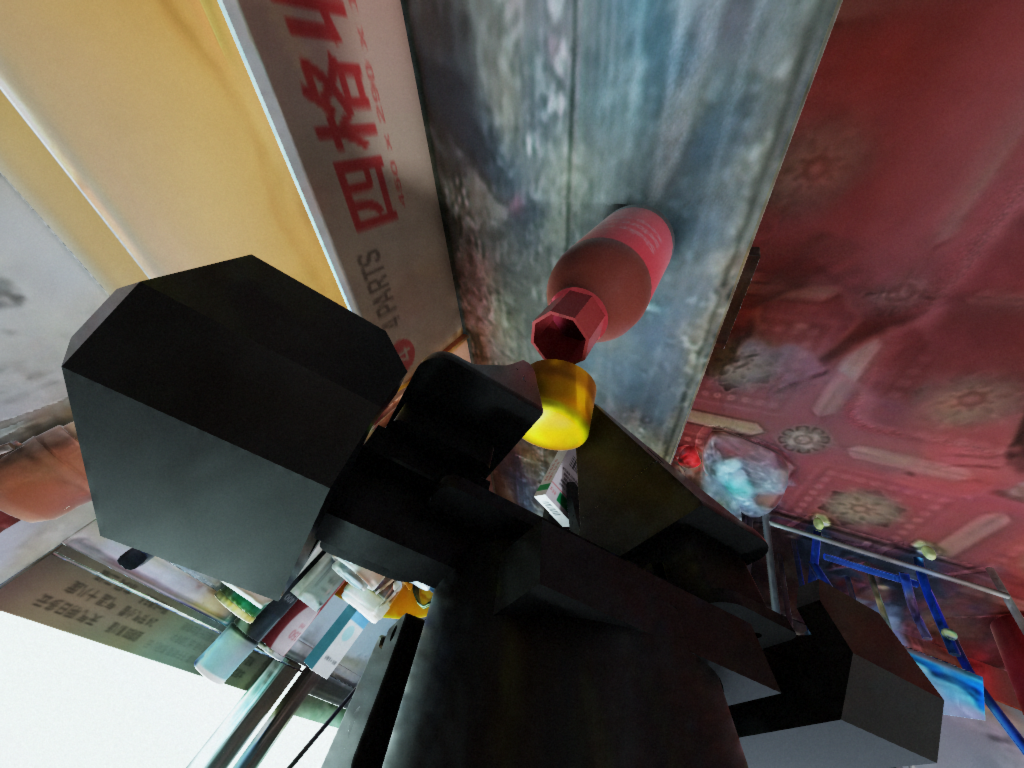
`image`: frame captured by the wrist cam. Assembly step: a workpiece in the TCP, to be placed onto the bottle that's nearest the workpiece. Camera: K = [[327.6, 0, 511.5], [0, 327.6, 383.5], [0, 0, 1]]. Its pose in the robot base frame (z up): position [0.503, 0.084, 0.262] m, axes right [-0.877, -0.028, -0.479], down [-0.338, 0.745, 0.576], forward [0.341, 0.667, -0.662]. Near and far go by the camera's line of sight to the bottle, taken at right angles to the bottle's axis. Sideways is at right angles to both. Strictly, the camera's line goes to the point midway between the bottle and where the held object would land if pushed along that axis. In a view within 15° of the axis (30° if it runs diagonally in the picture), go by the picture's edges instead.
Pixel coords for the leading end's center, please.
(559, 383)

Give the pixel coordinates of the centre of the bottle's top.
(558, 340)

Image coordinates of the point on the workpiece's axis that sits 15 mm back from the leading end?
(552, 408)

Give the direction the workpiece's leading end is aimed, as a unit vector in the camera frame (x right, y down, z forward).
[0.29, -0.73, 0.61]

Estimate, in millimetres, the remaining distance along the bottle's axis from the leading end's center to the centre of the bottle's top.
7 mm

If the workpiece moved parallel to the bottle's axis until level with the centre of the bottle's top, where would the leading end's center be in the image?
(565, 374)

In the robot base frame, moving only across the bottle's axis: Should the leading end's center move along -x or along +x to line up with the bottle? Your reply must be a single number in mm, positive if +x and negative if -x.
+6

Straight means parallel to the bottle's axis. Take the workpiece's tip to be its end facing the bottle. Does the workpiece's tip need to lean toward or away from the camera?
It needs to lean away from the camera.

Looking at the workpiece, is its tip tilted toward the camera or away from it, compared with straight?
toward

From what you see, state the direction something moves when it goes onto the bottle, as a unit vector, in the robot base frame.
[0.00, 0.00, -1.00]

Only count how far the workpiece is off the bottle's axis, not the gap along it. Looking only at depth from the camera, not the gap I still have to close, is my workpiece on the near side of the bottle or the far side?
It's on the far side.

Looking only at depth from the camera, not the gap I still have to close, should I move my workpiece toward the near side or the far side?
Toward the near side.

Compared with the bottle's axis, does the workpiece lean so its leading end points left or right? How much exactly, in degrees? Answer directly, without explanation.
14° left

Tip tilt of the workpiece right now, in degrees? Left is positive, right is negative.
+14°

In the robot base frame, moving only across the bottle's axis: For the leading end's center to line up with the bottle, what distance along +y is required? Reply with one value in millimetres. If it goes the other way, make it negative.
-17
